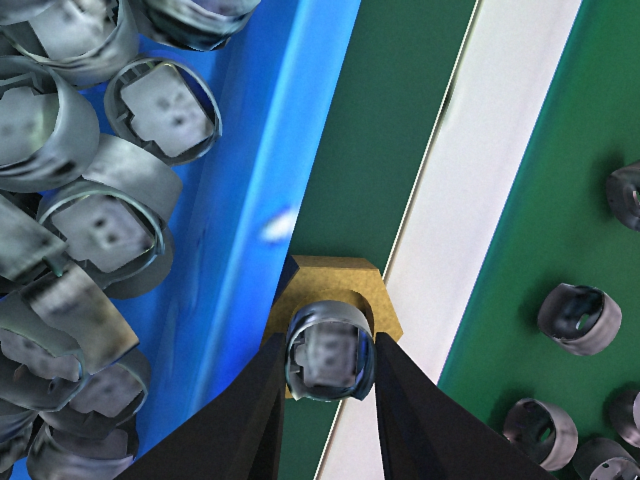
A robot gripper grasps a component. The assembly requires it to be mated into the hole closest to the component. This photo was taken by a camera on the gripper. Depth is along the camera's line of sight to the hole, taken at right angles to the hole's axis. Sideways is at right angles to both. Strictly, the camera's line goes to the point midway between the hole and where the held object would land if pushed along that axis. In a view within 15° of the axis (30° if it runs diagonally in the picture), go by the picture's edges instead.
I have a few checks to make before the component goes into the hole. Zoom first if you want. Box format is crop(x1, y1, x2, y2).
crop(180, 190, 400, 410)
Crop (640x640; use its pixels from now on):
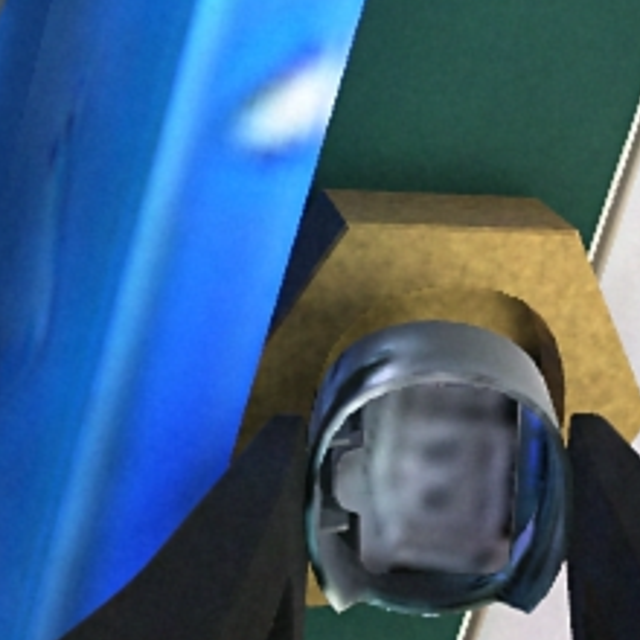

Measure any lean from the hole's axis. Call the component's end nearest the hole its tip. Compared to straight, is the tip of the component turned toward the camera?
No

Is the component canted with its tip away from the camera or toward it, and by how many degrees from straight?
Tip away from the camera, 7°

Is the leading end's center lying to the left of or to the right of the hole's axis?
Left

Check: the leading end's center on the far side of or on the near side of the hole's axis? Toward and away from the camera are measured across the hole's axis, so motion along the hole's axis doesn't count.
Near side

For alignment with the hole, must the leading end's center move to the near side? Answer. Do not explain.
No

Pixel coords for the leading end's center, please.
(431, 447)

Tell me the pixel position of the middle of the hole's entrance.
(440, 422)

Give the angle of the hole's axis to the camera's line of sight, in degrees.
32°

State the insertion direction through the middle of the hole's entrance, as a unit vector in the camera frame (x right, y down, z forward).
[-0.26, -0.24, 0.93]

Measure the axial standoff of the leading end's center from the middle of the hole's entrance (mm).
11.6 mm

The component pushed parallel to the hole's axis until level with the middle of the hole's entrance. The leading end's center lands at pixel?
(402, 397)

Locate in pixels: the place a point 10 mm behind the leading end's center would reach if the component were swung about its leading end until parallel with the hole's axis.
(460, 498)
